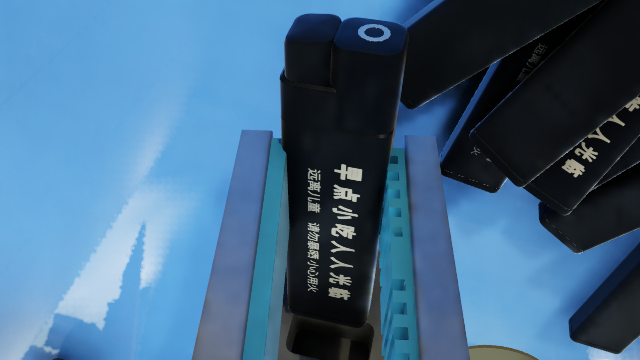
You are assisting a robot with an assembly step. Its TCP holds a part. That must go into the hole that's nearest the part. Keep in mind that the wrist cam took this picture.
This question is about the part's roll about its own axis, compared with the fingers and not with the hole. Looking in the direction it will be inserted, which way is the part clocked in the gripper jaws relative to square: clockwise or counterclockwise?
Clockwise
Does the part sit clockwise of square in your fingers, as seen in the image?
Yes
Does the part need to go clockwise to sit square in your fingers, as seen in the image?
No
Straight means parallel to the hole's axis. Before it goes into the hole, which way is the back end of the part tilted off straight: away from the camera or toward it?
The back end is tilted 12° away from the camera.
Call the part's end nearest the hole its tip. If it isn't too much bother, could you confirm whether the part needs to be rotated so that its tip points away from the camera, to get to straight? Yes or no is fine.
Yes
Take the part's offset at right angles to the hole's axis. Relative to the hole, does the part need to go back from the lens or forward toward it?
Forward toward the lens, 7.4 mm.
